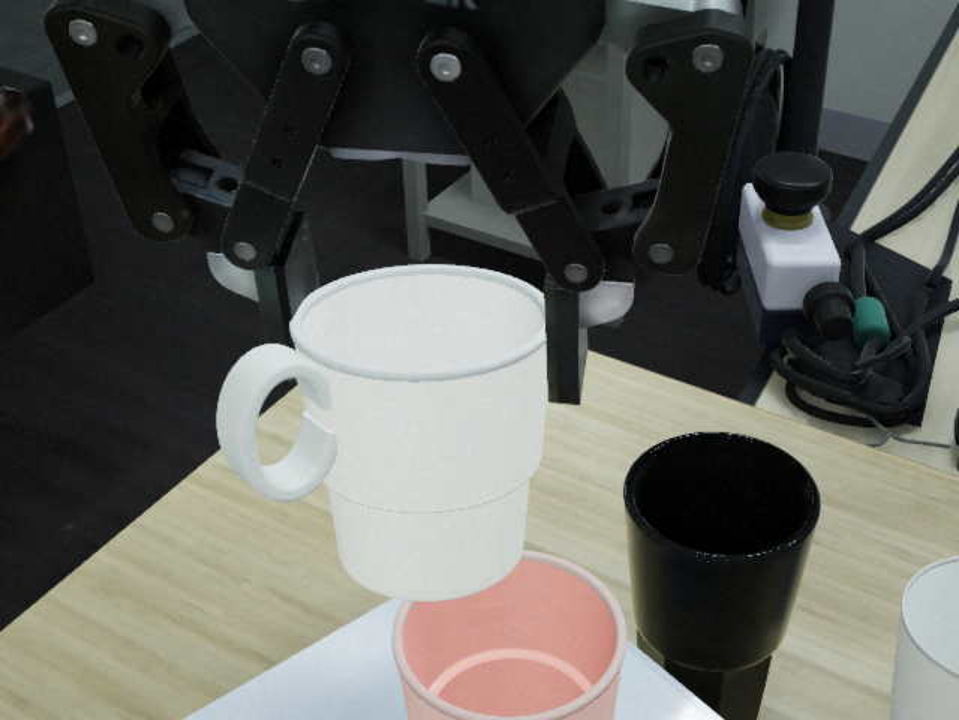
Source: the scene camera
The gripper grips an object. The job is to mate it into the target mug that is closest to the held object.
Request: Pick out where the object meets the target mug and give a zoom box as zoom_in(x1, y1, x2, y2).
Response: zoom_in(230, 150, 800, 720)
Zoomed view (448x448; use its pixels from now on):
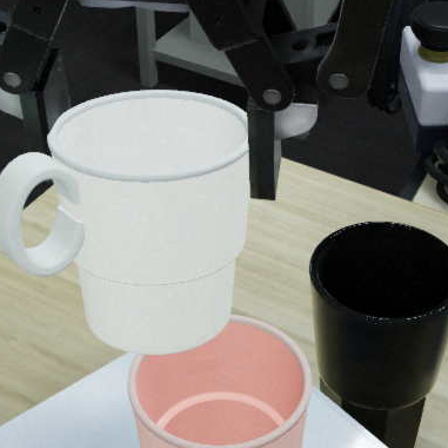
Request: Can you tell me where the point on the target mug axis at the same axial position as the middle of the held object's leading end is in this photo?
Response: (218, 318)
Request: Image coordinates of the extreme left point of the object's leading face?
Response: (86, 317)
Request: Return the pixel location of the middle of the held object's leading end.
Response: (158, 315)
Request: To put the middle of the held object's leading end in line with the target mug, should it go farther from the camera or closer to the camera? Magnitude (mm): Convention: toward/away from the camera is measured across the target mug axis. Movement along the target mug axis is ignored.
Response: Closer, 2.6 mm
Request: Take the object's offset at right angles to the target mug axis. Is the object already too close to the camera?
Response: No
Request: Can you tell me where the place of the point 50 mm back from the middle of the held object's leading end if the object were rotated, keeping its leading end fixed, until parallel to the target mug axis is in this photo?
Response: (150, 193)
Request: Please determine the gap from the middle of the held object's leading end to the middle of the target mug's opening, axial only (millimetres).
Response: 27.5 mm
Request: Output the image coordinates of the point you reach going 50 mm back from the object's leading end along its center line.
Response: (153, 177)
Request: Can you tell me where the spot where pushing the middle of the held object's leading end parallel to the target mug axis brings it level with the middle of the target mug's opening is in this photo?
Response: (162, 374)
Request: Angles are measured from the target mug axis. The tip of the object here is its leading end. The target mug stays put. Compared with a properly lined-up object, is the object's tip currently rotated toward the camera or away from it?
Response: The tip is rotated 10° toward the camera.
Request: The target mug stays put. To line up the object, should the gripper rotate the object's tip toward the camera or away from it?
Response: Rotate the tip 10° away from the camera.
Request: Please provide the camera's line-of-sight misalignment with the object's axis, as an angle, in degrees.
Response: 57 degrees
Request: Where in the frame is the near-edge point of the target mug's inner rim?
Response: (224, 444)
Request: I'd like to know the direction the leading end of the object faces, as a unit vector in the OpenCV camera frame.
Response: [0.02, 0.90, 0.44]
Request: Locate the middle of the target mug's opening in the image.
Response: (219, 377)
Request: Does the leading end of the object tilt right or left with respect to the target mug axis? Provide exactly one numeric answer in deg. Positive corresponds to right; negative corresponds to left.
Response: -1
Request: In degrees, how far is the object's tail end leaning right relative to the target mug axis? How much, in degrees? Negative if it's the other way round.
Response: 1
